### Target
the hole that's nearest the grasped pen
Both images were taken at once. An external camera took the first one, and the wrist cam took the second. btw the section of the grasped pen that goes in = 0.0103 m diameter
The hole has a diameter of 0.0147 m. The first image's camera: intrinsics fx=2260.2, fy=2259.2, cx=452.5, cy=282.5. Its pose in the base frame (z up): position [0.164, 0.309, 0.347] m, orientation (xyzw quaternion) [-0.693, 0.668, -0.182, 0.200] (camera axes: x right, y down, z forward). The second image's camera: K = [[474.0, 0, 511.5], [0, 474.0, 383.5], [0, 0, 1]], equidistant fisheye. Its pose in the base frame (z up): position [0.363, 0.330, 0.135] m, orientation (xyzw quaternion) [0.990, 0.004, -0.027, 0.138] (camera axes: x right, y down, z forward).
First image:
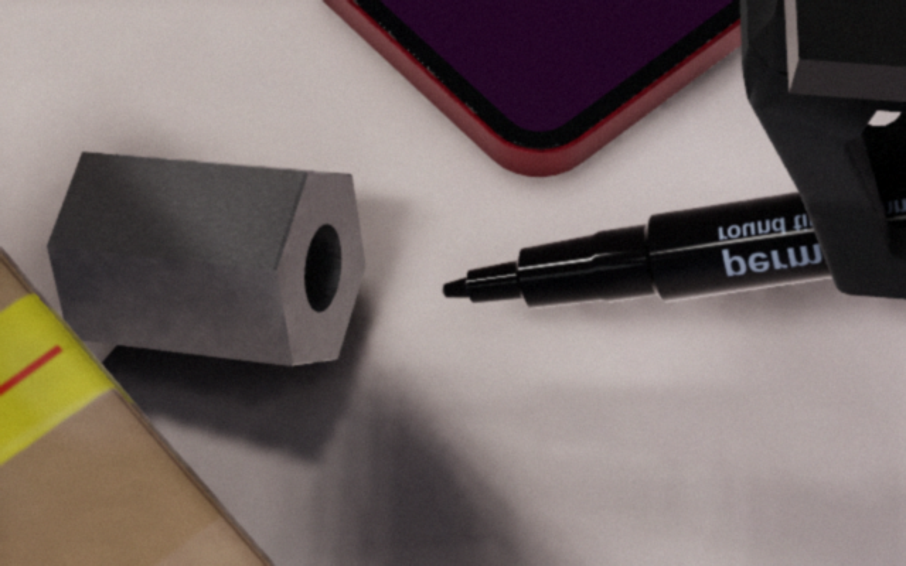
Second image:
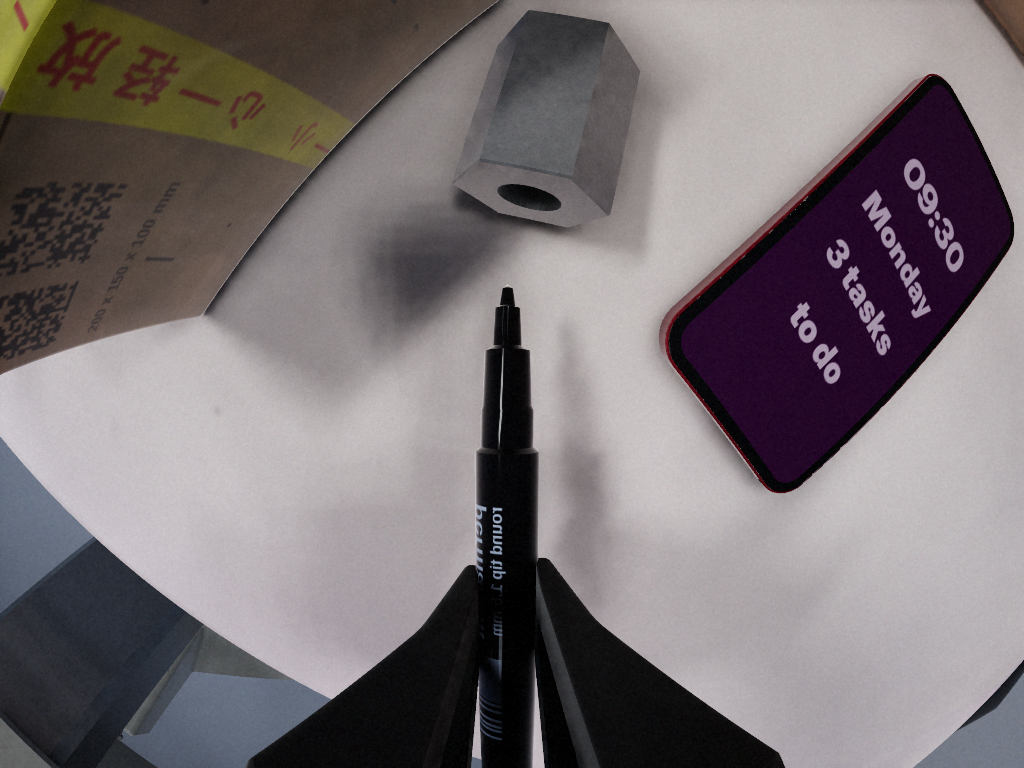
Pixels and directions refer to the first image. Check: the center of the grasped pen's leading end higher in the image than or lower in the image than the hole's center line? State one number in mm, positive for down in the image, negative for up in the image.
2
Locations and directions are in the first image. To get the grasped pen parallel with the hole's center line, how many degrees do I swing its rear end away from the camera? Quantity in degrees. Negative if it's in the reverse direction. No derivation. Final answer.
-4
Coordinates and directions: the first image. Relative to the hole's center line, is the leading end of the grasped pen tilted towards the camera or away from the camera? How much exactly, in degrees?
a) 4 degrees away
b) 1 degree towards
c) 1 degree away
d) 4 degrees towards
d
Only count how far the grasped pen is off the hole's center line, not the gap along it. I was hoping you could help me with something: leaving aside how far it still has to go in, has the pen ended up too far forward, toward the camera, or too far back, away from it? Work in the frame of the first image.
back
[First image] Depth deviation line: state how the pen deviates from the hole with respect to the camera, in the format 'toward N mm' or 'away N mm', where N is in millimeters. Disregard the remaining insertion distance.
away 3 mm
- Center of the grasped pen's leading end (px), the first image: [439, 291]
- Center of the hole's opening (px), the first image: [323, 268]
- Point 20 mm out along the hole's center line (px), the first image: [435, 279]
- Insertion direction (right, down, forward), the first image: [-0.93, -0.10, 0.35]
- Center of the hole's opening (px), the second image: [529, 198]
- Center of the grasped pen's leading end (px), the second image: [507, 284]
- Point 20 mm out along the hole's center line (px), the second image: [507, 282]
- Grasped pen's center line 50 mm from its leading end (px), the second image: [507, 508]
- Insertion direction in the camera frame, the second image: [0.24, -0.97, -0.04]
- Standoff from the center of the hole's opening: 20 mm
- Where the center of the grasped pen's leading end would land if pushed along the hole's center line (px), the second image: [528, 203]
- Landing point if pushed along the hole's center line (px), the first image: [329, 280]
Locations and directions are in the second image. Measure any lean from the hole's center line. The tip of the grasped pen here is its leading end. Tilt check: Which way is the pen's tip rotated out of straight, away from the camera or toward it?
The tip is rotated 5° away from the camera.
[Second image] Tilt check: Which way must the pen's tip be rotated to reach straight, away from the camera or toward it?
The tip must be rotated 5° toward the camera.
